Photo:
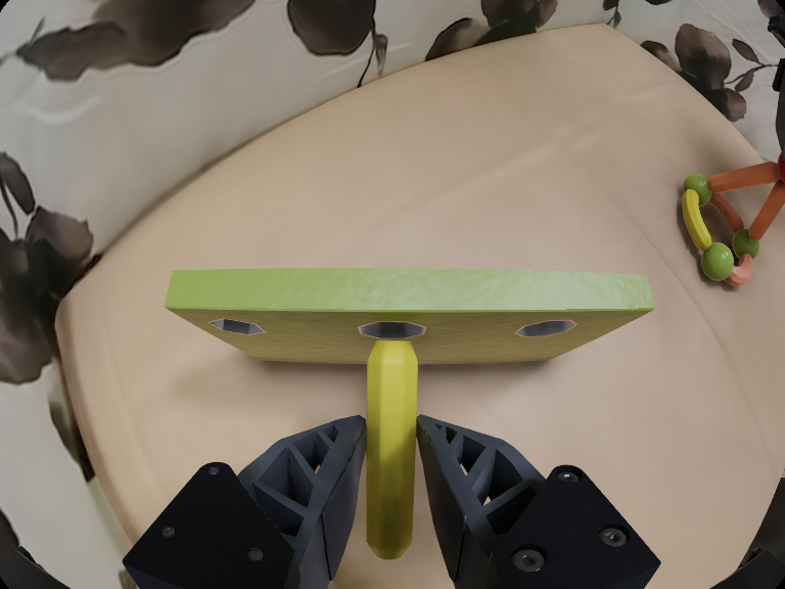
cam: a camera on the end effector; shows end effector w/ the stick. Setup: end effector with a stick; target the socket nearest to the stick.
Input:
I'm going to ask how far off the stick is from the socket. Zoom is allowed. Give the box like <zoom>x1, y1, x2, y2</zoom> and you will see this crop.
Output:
<zoom>230, 280, 510, 560</zoom>
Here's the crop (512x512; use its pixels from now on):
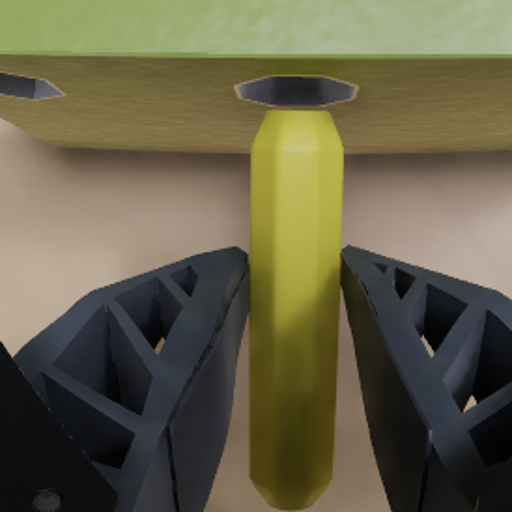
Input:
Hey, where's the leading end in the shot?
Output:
(297, 110)
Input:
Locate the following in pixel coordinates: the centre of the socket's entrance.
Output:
(296, 92)
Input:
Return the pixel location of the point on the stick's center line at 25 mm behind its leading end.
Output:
(295, 238)
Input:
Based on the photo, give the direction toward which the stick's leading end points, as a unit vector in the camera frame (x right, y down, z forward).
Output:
[0.02, -0.99, 0.16]
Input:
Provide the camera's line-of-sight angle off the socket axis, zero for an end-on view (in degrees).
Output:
75
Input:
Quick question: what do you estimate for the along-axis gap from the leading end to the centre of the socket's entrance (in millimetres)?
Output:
3
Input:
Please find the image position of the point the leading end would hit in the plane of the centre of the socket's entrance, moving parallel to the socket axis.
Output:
(298, 95)
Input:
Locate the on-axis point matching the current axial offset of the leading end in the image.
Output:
(296, 108)
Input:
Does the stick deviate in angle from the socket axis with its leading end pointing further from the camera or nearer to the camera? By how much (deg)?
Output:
12° nearer
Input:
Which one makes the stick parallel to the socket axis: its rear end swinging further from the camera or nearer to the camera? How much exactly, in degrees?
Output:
12° nearer
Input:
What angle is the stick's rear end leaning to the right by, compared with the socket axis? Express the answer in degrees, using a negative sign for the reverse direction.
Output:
-1
